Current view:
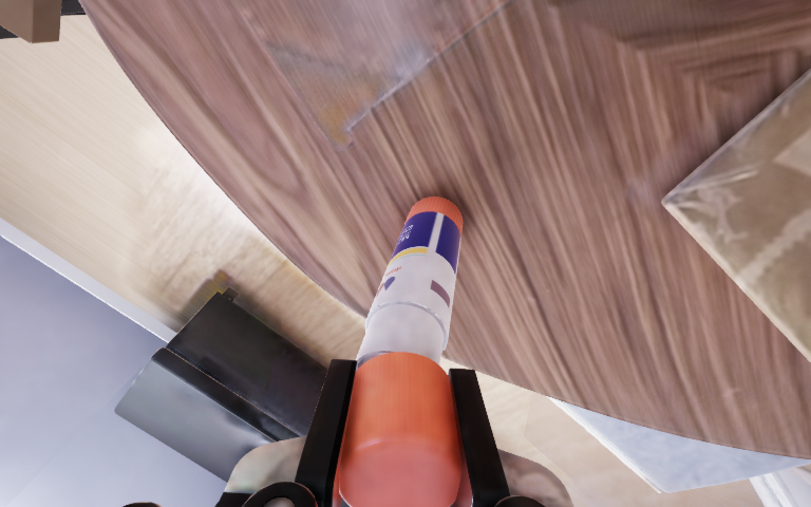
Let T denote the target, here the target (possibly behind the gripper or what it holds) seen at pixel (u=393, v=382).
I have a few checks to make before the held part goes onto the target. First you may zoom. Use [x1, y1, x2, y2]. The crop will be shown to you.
[260, 227, 540, 507]
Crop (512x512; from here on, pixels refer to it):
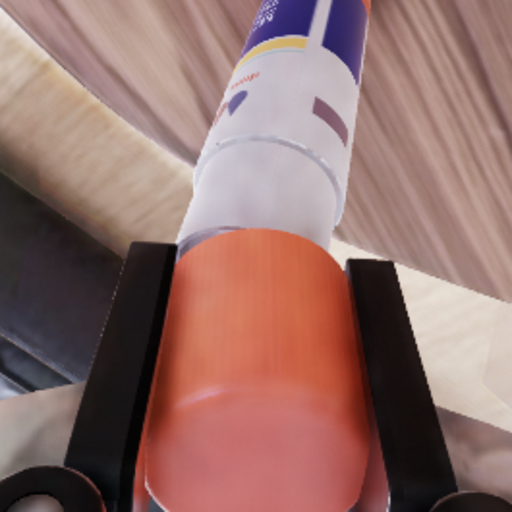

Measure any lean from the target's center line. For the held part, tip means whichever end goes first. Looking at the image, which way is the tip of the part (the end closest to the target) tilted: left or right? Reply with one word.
left

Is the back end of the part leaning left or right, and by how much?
Right, 10°

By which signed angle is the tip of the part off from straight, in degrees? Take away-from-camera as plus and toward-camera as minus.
+9°

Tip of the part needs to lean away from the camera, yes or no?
No

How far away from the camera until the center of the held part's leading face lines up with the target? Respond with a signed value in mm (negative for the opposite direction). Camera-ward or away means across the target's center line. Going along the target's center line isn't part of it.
2.8

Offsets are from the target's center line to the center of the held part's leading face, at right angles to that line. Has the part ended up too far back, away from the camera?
No
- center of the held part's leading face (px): (257,301)
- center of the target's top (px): (244,283)
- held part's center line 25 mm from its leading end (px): (257,468)
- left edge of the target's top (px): (167,262)
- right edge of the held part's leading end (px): (348,314)
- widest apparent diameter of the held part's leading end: 187 px
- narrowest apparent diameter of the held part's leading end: 141 px
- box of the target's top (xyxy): [168, 226, 321, 334]
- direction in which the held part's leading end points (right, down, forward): [-0.01, -0.42, 0.91]
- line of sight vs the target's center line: 51°
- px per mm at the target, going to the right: 6.6
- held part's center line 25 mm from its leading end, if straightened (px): (214,480)
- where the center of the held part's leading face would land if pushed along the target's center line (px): (263,276)
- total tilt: 13°
